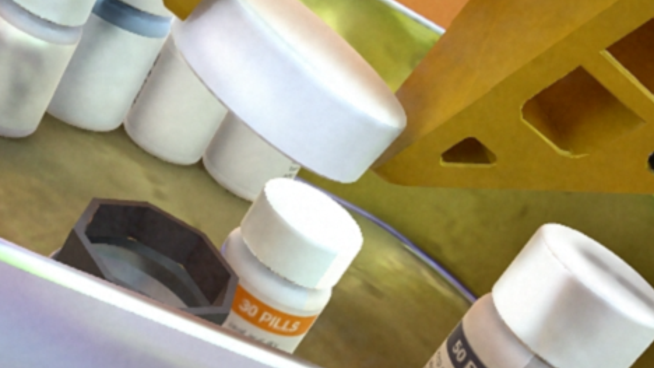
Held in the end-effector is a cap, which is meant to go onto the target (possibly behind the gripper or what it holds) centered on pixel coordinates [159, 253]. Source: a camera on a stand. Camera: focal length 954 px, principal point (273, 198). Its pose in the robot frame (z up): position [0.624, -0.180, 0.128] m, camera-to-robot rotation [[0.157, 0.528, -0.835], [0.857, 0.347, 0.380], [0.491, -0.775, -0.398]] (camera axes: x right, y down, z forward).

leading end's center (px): (266, 99)
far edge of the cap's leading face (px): (278, 74)
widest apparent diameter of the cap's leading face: 245 px
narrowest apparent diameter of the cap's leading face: 62 px
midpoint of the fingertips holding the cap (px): (277, 86)
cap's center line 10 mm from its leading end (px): (313, 43)
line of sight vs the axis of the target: 60°
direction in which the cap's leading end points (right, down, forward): [-0.64, 0.70, 0.32]
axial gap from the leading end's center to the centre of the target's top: 0.0299 m
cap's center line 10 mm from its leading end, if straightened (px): (302, 37)
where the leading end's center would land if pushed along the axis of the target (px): (168, 263)
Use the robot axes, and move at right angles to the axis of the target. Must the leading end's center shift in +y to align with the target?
no
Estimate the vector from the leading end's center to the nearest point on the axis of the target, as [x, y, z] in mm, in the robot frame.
[-1.9, -1.2, 0.0]
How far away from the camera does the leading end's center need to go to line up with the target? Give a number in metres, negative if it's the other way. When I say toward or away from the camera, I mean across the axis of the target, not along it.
0.0013
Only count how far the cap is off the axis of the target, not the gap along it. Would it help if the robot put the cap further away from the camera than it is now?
Yes
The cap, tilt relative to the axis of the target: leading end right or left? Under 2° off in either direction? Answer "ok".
left
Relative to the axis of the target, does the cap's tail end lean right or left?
right
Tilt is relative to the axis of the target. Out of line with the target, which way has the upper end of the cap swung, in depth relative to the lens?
Away from the lens
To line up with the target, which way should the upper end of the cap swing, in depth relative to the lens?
Toward the lens
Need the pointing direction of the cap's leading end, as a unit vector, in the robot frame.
[0.00, -0.18, -0.98]
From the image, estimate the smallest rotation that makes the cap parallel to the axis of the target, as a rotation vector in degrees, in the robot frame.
[10, 0, 0]
